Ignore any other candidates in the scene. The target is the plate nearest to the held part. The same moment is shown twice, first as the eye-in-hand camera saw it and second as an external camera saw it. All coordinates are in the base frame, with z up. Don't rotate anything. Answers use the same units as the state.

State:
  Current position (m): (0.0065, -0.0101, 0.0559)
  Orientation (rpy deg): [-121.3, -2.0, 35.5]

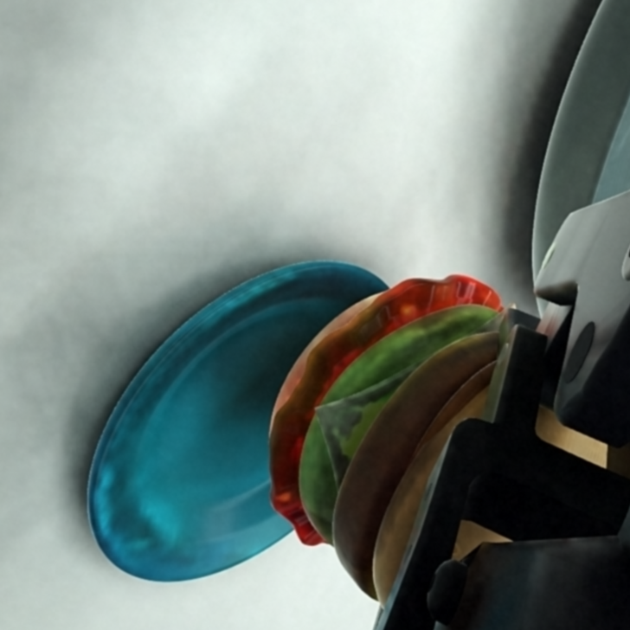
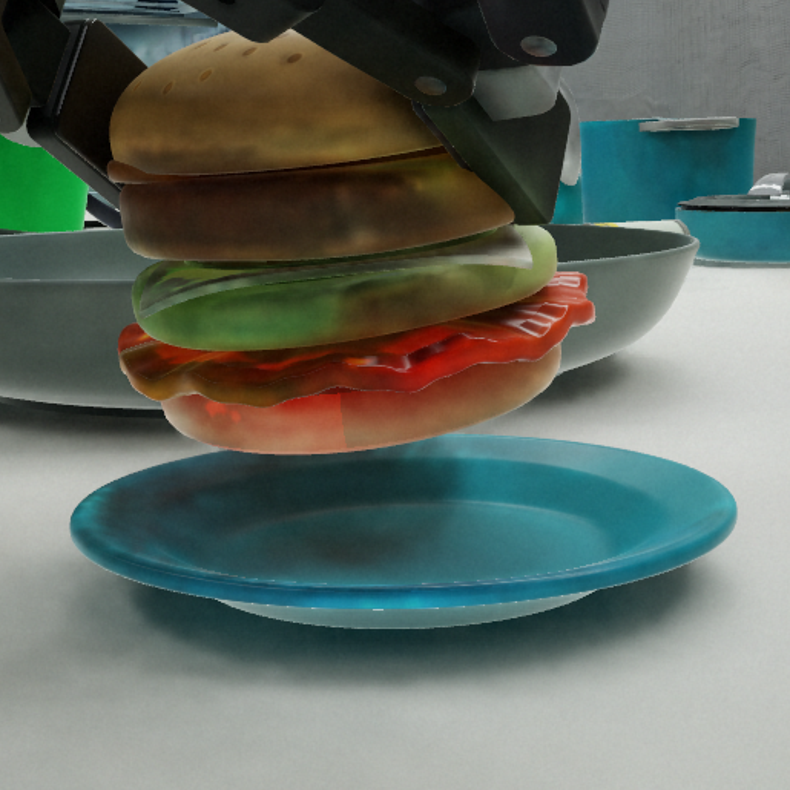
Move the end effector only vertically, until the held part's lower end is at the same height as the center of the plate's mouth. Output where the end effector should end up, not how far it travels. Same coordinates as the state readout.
(0.0065, -0.0101, 0.0458)
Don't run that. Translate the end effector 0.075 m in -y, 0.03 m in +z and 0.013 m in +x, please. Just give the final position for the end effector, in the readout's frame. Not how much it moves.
(0.0195, -0.0851, 0.0859)
